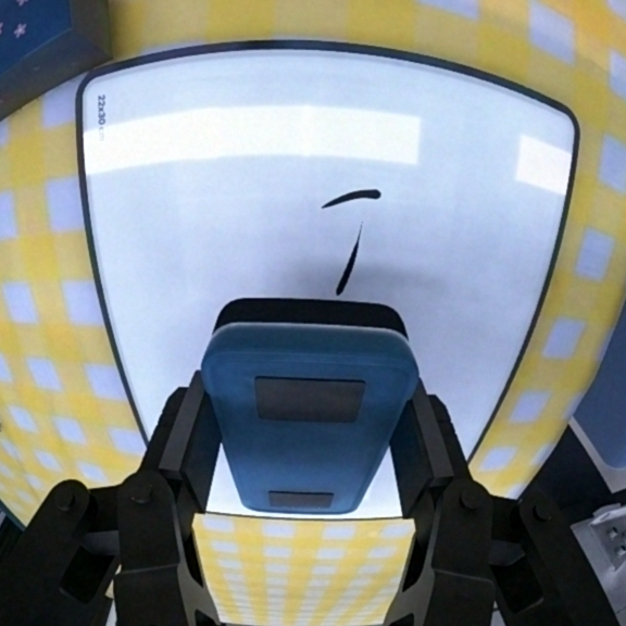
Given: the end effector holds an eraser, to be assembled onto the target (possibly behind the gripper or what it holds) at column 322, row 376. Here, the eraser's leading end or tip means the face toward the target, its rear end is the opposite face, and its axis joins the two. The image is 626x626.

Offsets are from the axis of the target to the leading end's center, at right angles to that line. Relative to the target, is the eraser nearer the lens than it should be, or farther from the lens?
Nearer
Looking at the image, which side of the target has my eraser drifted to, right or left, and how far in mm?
Left, 8 mm
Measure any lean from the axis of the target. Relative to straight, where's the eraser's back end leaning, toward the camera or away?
It's leaning away from the camera.
